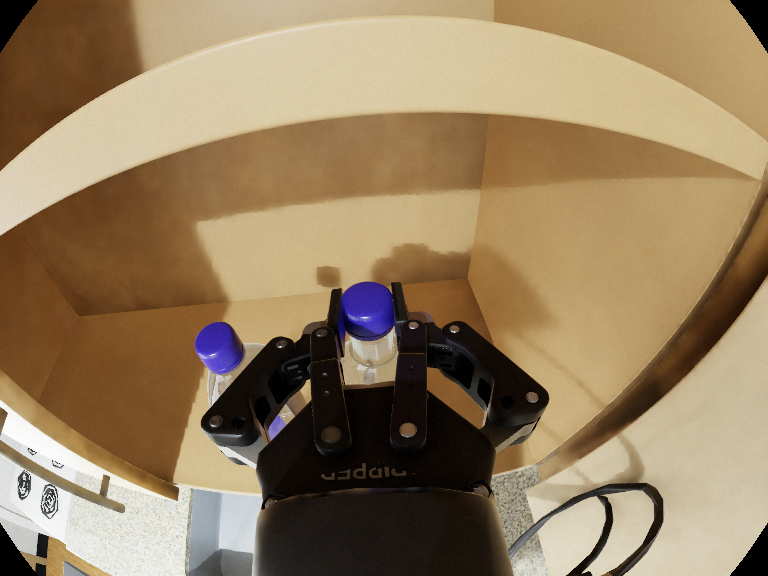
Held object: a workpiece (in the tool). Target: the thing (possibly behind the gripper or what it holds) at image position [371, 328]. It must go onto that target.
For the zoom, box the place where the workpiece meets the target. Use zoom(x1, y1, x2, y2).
zoom(330, 260, 430, 360)
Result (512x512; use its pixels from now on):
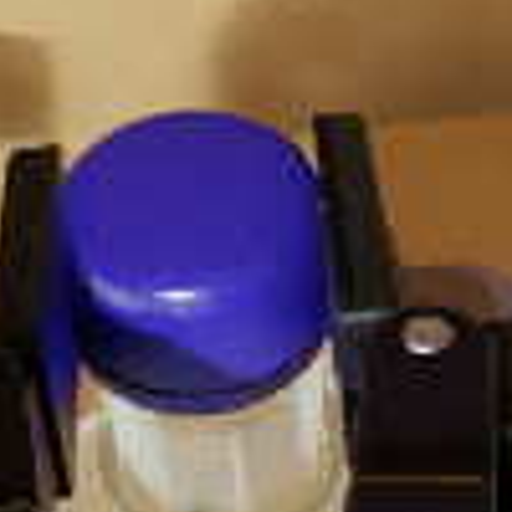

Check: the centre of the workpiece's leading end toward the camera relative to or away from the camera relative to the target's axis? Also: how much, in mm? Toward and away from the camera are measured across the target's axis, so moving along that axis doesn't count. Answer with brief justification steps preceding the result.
Leading end at [201, 311], target at [211, 350]
Gap along the axis ≈ 1.9 mm
Pushed straight on, it lands at [202, 321]
Its miss has a component of 29.9 px away from the camera
Scale that way ≈ 6.64 px/mm
Offset = 29.9 / 6.64 = 4.5 mm
Final answer: Away, 4.5 mm

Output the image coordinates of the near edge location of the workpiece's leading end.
[214, 415]

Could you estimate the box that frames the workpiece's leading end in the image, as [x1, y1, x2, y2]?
[70, 215, 334, 417]

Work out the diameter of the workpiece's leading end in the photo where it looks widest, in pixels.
264 px

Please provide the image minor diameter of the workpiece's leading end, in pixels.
199 px

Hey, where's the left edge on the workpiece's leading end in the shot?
[69, 327]

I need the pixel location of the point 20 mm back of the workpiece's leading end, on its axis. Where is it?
[185, 189]

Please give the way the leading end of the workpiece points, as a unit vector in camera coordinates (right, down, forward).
[0.05, 0.73, 0.68]

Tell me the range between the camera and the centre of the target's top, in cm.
18.3 cm

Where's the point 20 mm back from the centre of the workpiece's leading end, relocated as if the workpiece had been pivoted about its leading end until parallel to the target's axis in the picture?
[186, 190]
